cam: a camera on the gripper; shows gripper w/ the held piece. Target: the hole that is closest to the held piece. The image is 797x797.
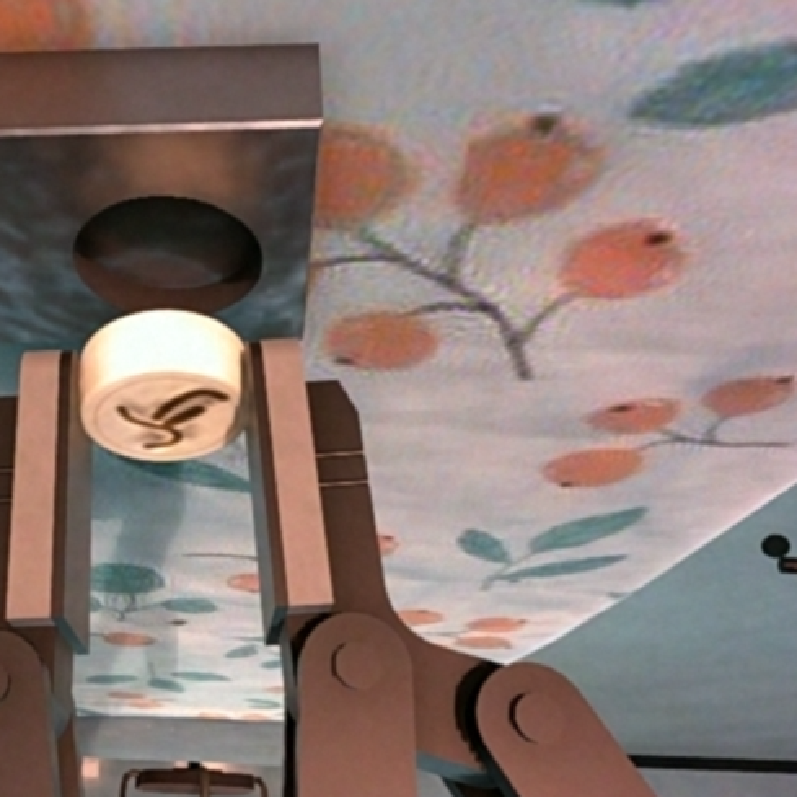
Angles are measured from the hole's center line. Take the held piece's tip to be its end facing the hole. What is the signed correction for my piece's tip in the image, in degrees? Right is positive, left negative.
4°

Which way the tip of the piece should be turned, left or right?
It should be turned to the right.

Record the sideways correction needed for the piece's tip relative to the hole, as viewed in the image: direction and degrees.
Right, 4°

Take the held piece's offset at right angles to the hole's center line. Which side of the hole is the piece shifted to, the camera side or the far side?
The far side, 7.3 mm.

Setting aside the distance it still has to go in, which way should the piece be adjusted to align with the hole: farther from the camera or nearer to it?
Nearer

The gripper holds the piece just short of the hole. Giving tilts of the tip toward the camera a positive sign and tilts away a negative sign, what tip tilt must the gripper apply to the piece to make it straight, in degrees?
+5°

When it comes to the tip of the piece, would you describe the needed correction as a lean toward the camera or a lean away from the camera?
Toward

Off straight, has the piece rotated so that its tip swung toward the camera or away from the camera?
Away from the camera
